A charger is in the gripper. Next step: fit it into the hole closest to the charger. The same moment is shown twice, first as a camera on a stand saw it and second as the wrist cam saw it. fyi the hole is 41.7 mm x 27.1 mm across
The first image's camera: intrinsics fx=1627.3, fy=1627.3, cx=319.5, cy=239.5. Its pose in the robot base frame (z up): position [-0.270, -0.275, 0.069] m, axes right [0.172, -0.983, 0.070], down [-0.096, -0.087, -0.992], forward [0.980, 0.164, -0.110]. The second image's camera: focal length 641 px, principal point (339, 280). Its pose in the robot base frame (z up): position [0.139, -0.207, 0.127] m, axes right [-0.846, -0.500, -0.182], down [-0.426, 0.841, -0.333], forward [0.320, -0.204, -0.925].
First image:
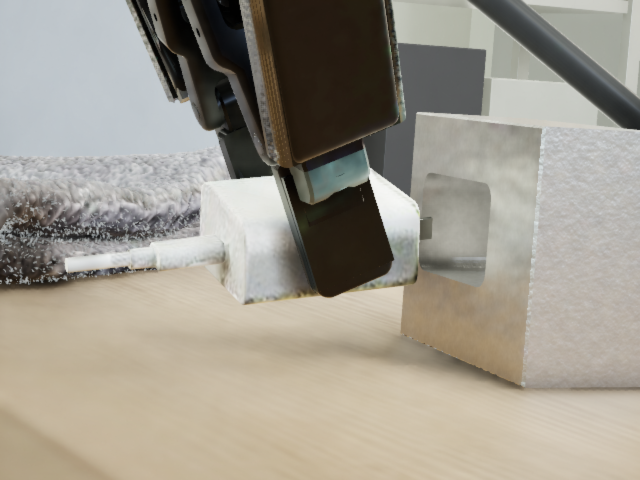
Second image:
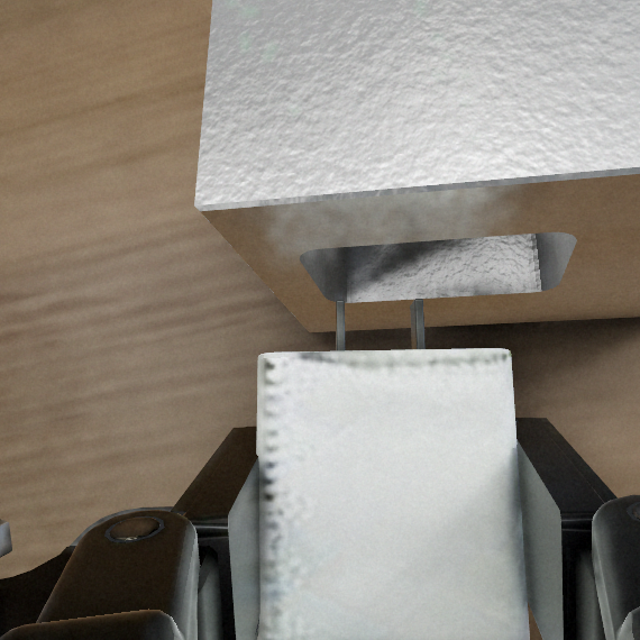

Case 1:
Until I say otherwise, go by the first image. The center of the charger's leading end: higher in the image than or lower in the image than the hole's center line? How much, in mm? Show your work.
Leading end at (421, 220), hole at (453, 228)
Gap along the axis ≈ 4.9 mm
Pushed straight in, it lands at (438, 220)
Its miss has a component of 6.9 px up in the image
Scale that way ≈ 3.73 px/mm
Offset = 6.9 / 3.73 = 1.8 mm
So: 1.8 mm higher
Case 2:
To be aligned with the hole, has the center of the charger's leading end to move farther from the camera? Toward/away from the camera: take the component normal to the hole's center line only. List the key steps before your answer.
The first image: leading end at (421, 220), hole at (453, 228)
The second image: leading end at (378, 302), hole at (435, 272)
Let g be the gap along the axis, d the offset away from the first image's camera, and s the offset downward in the first image
s ≈ -1.8 mm
In the first image it looks 8.4 mm out along the axis: 0.9 g + 0.43 d = 8.4
In the second image it looks -9.6 mm across the axis (right is positive): -0.99 d + 0.13 s = -9.6
Solving: g = 4.8 mm, d = 9.5 mm
So: No
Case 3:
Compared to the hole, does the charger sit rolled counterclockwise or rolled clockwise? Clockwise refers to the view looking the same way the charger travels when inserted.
Clockwise
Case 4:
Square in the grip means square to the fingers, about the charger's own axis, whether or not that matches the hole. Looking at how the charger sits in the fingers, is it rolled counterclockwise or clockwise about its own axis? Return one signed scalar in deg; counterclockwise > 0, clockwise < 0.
-5
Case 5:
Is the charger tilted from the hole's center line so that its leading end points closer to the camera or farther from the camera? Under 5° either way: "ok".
ok
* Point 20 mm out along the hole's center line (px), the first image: (383, 226)
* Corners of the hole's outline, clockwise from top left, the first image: (424, 171), (492, 184), (483, 290), (417, 268)
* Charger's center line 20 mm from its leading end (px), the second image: (382, 426)
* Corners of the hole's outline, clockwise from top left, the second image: (292, 250), (581, 230), (557, 291), (329, 303)
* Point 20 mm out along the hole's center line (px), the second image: (442, 393)
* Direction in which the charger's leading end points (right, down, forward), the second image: [-0.02, -0.98, 0.21]
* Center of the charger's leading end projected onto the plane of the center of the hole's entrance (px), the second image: (377, 274)
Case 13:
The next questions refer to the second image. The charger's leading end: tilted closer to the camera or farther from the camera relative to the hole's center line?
Closer
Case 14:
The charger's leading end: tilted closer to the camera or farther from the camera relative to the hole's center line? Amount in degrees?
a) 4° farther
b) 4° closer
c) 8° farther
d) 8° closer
d
